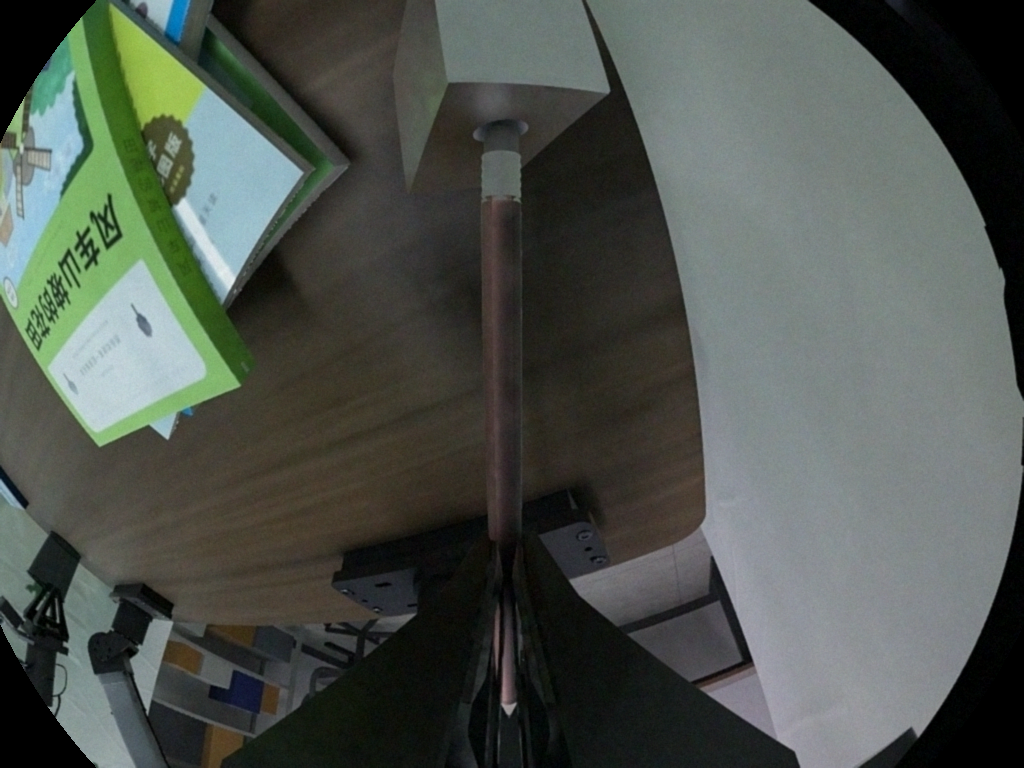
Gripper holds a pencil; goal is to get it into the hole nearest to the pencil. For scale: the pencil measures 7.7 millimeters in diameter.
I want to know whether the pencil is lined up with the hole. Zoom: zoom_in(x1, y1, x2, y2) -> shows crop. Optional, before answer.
zoom_in(380, 70, 560, 250)
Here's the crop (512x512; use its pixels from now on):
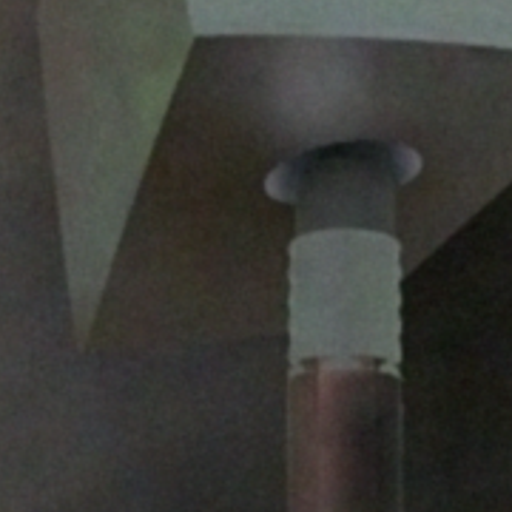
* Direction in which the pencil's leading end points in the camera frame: [-0.01, -0.97, -0.24]

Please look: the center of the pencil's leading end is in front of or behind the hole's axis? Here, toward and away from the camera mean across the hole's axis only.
In front
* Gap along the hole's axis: 1 mm

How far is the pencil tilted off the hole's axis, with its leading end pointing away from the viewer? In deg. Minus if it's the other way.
-1
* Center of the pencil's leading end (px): [344, 171]
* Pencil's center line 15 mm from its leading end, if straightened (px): [379, 362]
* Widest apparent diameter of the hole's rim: 159 px
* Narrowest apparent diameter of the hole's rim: 62 px
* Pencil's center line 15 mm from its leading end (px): [344, 367]

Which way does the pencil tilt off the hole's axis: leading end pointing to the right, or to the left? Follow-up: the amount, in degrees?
9° right

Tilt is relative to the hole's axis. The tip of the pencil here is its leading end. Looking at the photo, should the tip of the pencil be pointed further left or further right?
It should be pointed further left.
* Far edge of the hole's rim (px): [348, 203]
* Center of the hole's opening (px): [343, 174]
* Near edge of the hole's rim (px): [337, 142]
